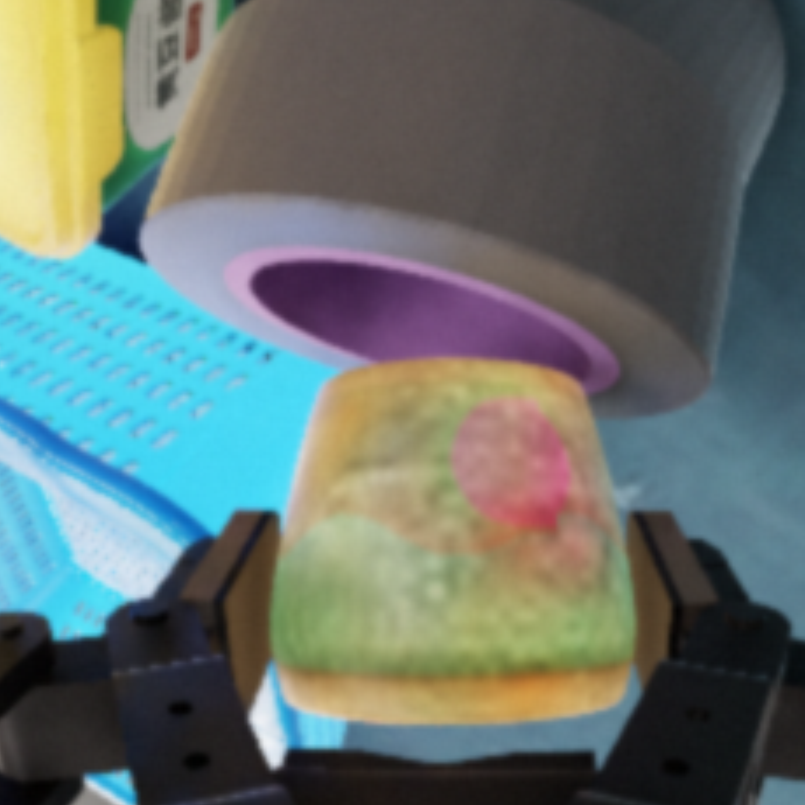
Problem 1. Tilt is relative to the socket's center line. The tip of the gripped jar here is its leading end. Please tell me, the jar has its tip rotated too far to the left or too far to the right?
Too far to the left.
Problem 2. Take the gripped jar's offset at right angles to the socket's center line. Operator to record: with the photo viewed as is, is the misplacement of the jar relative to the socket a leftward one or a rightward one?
Rightward
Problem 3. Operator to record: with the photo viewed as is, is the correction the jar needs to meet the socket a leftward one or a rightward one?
Leftward
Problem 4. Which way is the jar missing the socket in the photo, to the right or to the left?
It's missing it to the right.
